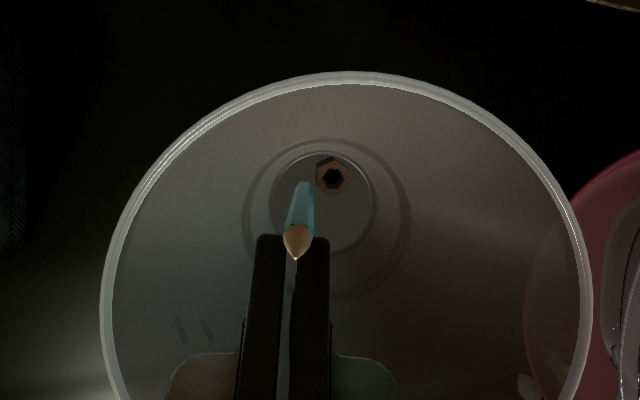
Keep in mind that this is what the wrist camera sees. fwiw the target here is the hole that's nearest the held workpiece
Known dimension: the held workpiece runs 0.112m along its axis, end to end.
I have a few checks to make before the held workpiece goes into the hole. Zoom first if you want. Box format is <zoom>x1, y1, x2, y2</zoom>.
<zoom>250, 120, 390, 260</zoom>
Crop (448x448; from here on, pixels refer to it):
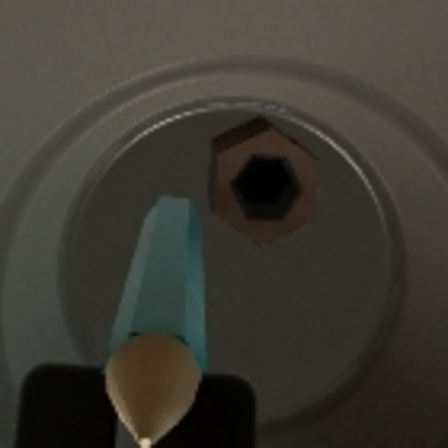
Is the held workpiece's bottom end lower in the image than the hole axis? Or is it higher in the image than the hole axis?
Lower
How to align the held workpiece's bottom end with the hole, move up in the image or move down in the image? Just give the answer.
Up
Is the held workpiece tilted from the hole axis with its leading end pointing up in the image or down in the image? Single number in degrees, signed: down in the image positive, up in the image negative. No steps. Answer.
-1
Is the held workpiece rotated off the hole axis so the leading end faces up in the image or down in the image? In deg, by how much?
Up, 1 deg
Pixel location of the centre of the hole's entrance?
(266, 187)
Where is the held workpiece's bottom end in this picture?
(173, 221)
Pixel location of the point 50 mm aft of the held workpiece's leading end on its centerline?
(170, 295)
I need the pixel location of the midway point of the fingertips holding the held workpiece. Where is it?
(139, 446)
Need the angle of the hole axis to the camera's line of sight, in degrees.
6 deg
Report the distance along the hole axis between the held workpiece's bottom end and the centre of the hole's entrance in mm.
Can't tell exactly when looking along the axis: about 11 to 35 mm. A look from the side would help.
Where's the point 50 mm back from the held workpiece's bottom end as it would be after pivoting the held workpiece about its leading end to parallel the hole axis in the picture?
(170, 282)
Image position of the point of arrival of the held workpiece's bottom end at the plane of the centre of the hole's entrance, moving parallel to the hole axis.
(173, 196)
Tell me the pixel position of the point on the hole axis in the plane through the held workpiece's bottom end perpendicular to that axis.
(280, 211)
